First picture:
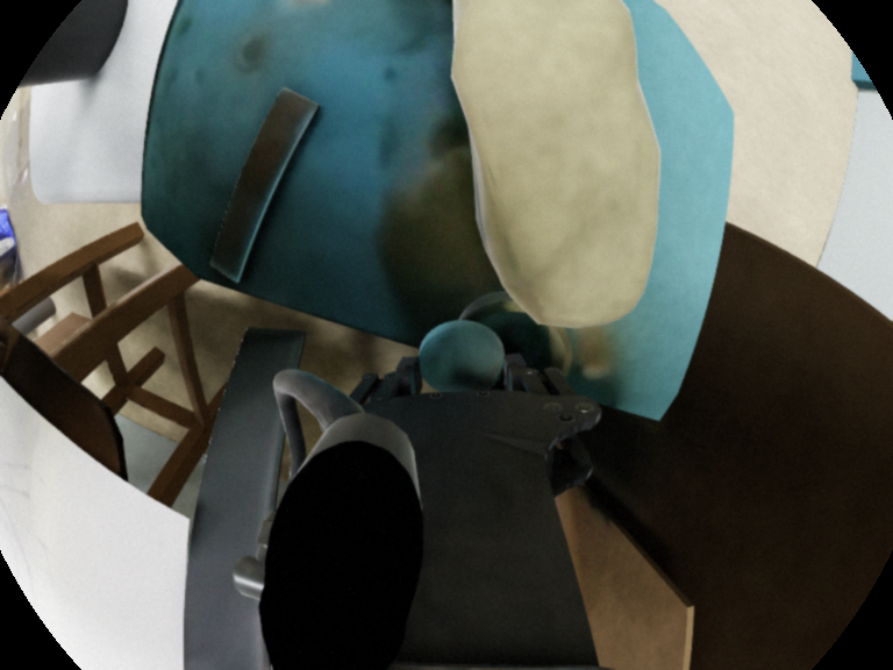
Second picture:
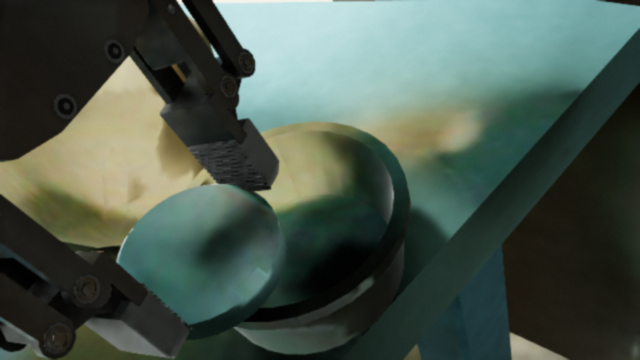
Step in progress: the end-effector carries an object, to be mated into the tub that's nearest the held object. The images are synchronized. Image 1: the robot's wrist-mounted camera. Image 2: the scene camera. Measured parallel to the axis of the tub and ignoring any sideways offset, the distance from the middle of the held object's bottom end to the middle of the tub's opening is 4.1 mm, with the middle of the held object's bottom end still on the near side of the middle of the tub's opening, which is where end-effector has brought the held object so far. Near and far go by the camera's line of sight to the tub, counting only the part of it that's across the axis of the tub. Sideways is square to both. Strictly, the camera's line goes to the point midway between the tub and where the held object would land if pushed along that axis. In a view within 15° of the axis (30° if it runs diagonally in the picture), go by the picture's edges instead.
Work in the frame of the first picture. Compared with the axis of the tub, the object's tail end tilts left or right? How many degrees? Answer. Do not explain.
Right, 1°
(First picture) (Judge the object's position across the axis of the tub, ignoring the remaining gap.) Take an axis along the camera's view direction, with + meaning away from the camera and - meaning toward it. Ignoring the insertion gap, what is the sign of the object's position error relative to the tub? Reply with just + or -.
-
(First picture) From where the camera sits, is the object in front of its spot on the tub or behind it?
in front
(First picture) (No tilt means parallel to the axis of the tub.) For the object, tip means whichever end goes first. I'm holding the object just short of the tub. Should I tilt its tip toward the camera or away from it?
Away from the camera.
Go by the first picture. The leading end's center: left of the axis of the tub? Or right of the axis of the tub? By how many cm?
Left, 2.45 cm
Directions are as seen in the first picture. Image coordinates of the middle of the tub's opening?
(508, 363)
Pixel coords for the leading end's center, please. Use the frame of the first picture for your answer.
(461, 354)
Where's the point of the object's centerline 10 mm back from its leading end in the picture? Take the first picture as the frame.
(461, 366)
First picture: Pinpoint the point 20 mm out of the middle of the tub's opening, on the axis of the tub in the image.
(512, 386)
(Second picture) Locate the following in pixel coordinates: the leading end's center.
(208, 268)
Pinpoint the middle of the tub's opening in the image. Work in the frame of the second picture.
(282, 209)
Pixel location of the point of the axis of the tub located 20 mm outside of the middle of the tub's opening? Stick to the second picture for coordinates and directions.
(259, 162)
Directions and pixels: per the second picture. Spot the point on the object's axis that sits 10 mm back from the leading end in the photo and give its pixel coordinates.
(194, 246)
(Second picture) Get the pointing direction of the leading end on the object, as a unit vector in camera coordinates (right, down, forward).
[0.21, 0.66, 0.72]
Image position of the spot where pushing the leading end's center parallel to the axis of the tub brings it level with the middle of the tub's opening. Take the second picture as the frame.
(214, 276)
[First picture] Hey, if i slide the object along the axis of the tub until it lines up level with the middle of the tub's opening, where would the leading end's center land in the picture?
(461, 349)
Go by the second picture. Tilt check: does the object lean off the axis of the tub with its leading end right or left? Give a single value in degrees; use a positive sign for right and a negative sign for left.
-3
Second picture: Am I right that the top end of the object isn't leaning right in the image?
No
